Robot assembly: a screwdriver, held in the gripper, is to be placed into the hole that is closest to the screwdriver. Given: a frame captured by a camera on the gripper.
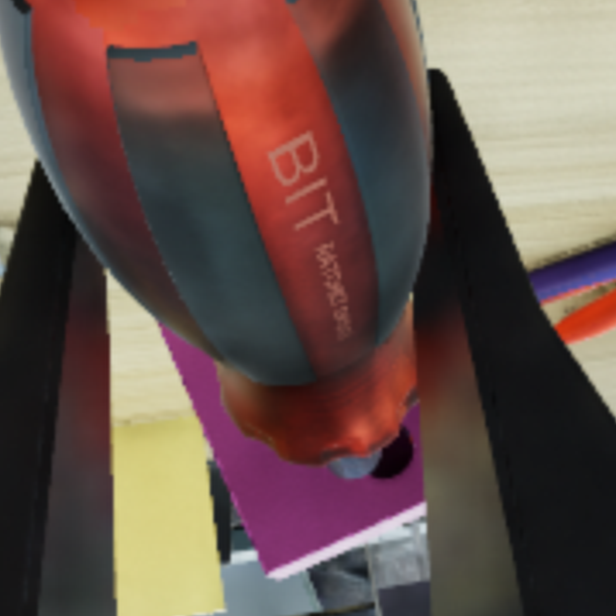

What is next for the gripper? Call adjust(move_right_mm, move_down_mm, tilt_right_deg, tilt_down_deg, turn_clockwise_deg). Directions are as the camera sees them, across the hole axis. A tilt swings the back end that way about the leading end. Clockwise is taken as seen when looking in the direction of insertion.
adjust(4.8, -2.1, 0, 5, 0)
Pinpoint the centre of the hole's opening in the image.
[383, 448]
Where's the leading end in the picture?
[351, 450]
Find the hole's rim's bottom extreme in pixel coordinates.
[383, 479]
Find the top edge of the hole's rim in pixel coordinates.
[382, 418]
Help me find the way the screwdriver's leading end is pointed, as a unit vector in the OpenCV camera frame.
[0.15, 0.39, 0.91]
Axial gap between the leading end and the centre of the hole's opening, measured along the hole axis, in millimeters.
Unclear when looking along the axis: probably 0 to 20 mm. A side view would settle it.
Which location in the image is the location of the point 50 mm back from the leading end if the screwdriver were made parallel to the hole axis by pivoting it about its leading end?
[325, 401]
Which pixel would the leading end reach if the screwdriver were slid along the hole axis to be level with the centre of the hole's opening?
[357, 460]
